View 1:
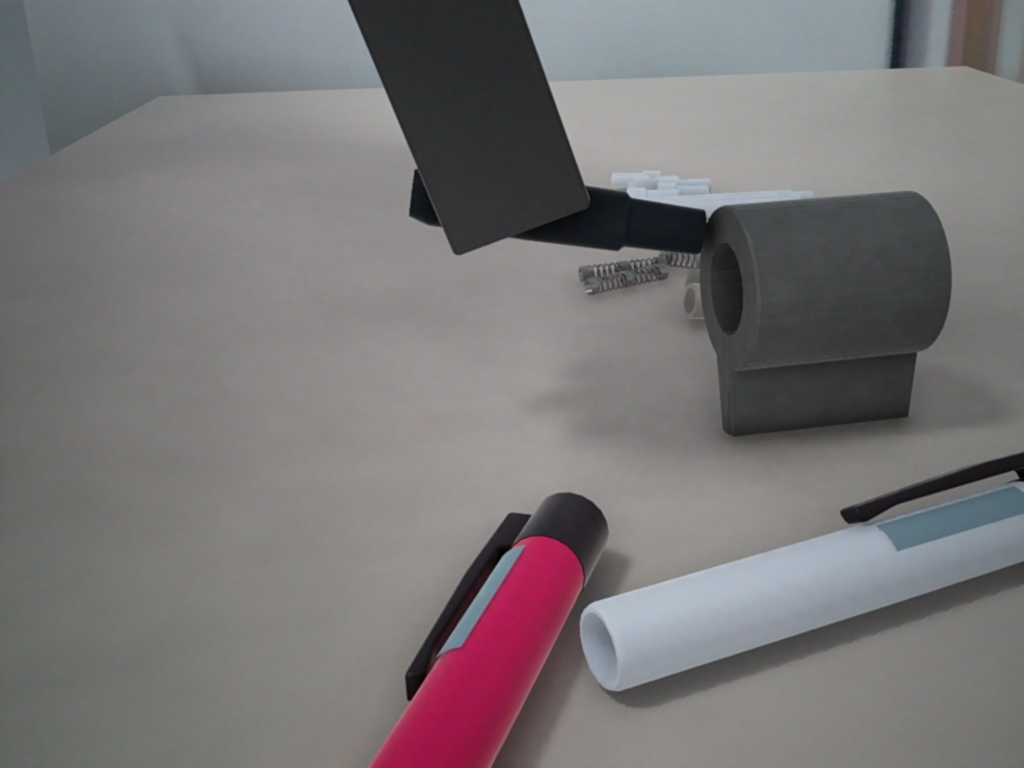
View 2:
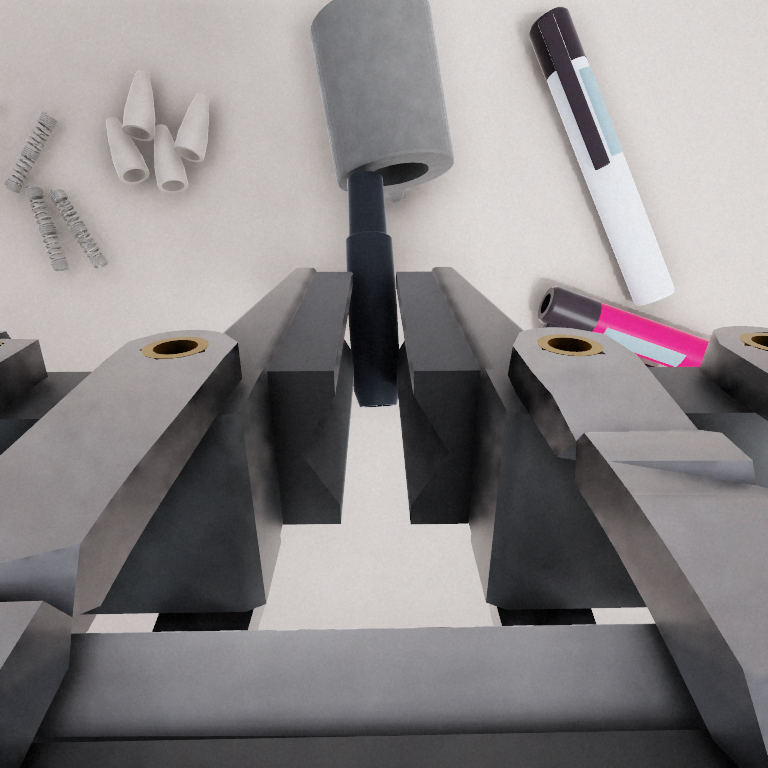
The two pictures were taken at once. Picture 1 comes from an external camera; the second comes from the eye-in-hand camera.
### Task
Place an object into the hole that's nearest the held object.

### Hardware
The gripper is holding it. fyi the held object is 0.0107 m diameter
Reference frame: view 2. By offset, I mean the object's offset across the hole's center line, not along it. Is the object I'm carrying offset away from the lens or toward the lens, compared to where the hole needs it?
It's offset toward the lens.
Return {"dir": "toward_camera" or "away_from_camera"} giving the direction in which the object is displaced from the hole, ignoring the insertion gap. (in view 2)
{"dir": "toward_camera"}
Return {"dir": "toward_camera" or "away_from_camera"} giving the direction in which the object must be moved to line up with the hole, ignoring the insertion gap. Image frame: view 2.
{"dir": "away_from_camera"}
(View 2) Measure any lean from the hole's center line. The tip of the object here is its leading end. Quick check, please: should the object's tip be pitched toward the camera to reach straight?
Yes
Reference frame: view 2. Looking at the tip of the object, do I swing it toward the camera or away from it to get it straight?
Toward
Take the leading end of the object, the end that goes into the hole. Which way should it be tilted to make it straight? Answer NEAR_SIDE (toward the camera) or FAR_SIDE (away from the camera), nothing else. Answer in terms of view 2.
NEAR_SIDE
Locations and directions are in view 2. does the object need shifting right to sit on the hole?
yes
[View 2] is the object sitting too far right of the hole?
no
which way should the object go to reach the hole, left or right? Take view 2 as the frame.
right
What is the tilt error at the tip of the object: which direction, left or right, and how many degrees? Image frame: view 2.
Right, 6°
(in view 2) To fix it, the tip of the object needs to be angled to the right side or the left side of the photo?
It needs to be angled to the left side.
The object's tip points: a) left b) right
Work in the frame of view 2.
b
